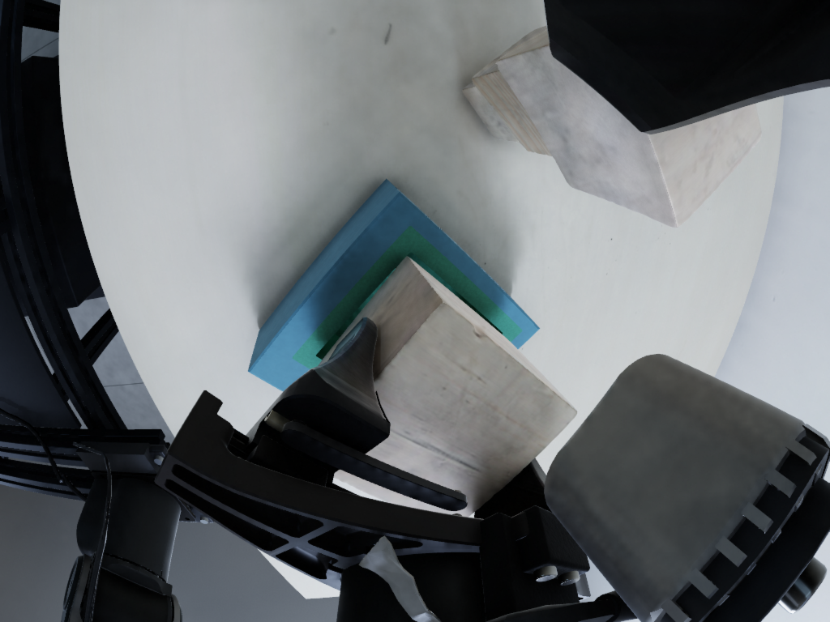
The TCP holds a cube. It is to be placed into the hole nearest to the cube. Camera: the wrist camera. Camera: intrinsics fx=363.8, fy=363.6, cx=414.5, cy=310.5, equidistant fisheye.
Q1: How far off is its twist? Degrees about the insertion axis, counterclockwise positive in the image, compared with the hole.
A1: +2
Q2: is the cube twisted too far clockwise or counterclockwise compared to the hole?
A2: counterclockwise
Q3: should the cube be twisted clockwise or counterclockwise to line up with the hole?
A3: clockwise
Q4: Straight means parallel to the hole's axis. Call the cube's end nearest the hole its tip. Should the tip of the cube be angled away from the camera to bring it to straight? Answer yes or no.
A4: no
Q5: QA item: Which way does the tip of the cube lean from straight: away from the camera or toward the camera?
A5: The tip leans 10° away from the camera.
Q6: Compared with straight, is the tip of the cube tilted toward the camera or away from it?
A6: The tip is tilted 10° away from the camera.
